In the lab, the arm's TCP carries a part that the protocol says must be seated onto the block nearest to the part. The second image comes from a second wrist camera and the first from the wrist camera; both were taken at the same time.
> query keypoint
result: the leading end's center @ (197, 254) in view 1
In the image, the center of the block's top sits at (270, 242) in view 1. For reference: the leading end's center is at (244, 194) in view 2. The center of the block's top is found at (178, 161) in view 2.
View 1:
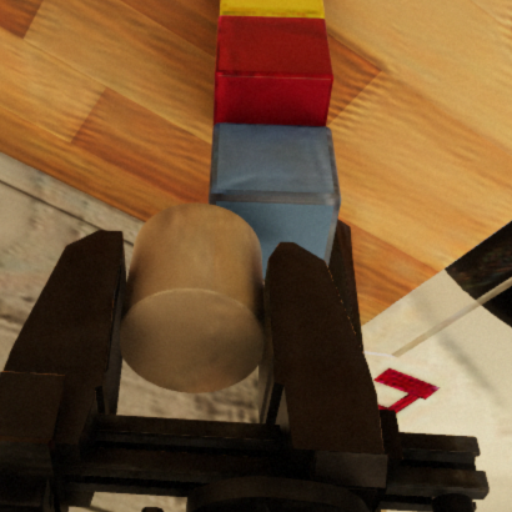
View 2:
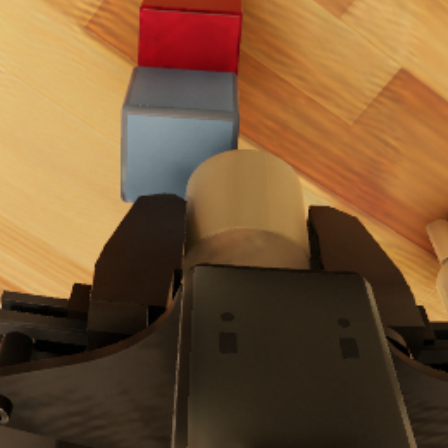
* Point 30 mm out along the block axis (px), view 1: (273, 344)
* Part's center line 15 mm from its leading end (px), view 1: (194, 298)
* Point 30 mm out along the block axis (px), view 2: (172, 226)
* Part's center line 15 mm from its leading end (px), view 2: (245, 234)
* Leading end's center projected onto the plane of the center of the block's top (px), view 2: (243, 177)
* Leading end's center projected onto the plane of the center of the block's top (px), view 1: (199, 229)
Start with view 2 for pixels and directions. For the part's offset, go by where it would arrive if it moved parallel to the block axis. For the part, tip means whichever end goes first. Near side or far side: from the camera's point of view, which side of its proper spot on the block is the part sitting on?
Far side
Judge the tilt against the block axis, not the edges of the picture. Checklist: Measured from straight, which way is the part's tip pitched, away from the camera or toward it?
The tip is pitched 7.7° toward the camera.
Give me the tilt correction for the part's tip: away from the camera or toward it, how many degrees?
Away from the camera, 7.7°
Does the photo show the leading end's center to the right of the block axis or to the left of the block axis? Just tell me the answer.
Right
